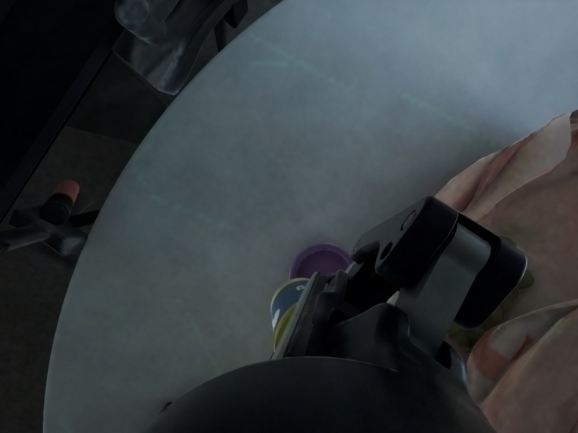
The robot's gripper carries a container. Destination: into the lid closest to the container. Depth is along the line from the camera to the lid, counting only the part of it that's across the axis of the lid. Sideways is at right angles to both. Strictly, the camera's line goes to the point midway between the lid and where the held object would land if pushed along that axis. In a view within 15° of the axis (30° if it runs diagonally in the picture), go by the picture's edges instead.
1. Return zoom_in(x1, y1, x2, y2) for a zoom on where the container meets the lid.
zoom_in(190, 170, 370, 350)
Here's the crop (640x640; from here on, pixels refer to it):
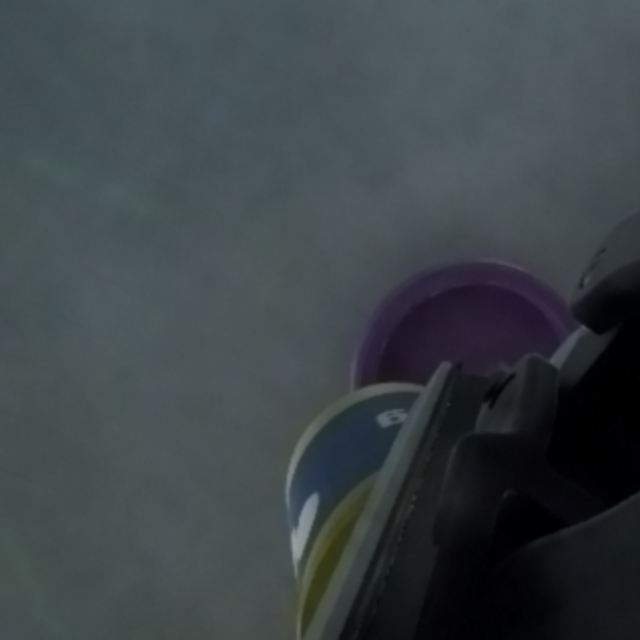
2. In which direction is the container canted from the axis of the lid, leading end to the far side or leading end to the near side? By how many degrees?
near side, 1°
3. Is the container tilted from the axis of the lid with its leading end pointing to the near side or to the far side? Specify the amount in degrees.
near side, 1°
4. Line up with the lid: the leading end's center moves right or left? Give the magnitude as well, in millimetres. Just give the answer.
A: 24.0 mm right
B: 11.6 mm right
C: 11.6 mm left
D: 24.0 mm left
A
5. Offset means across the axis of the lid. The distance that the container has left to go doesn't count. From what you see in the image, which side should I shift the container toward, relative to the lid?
The right
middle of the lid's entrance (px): (476, 387)
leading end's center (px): (388, 481)
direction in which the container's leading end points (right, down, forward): [-0.17, -0.13, 0.98]
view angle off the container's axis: 27°
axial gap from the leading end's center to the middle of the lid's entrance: 24.7 mm
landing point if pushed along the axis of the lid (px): (366, 431)
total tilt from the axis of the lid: 2°
